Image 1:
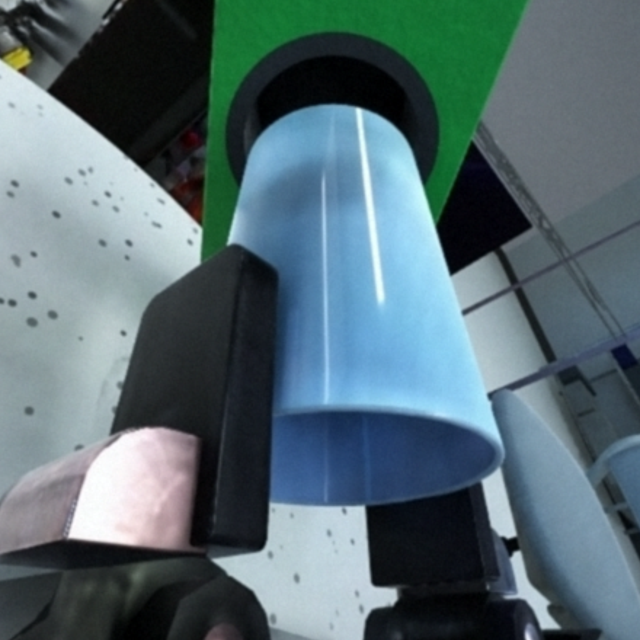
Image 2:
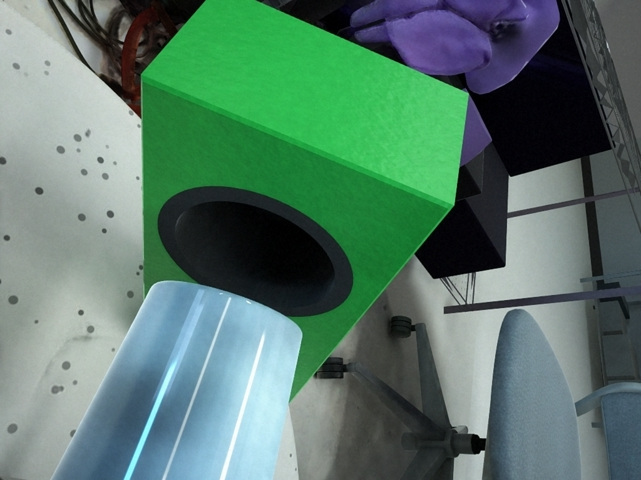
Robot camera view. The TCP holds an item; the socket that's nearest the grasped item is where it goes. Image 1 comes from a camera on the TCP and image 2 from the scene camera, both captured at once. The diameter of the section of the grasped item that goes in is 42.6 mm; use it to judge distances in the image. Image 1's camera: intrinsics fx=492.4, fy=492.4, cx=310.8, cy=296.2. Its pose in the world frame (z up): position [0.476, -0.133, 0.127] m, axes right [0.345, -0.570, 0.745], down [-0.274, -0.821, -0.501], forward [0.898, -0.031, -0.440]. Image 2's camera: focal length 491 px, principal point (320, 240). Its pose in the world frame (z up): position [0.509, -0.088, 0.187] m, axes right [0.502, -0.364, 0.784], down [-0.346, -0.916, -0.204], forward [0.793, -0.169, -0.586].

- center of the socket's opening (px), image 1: (331, 149)
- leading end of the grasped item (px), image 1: (329, 176)
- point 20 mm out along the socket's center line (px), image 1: (332, 186)
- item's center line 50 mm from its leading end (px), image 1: (335, 374)
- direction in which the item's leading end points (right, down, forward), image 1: [0.00, -0.82, 0.58]
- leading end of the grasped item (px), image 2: (228, 310)
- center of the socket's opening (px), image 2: (253, 260)
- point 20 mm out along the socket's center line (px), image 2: (225, 324)
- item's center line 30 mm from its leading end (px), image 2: (184, 437)
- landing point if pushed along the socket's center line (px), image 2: (251, 258)
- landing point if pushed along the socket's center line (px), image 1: (329, 146)
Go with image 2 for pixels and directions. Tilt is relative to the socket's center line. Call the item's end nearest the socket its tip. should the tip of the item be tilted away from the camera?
yes
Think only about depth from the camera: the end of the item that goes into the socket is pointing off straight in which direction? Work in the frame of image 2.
Toward the camera
